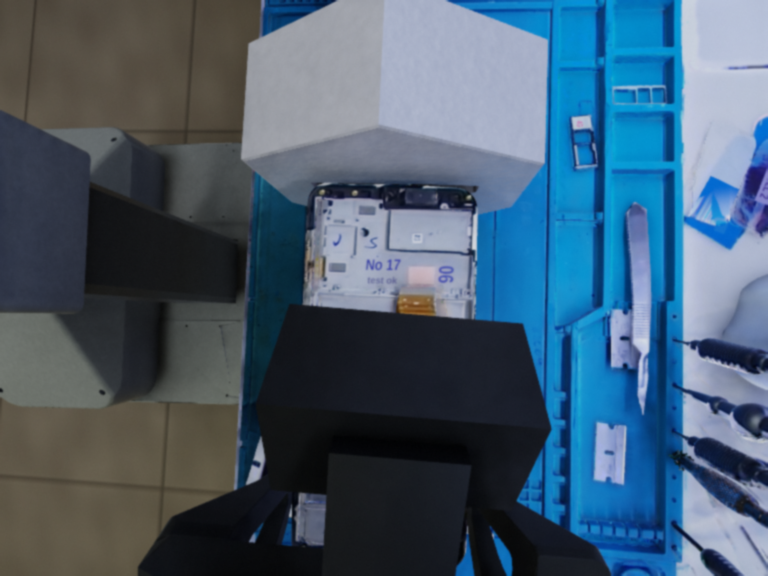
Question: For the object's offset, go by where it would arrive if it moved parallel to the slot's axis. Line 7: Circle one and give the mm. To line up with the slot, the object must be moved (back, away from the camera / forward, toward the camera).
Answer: Back, away from the camera, 17 mm
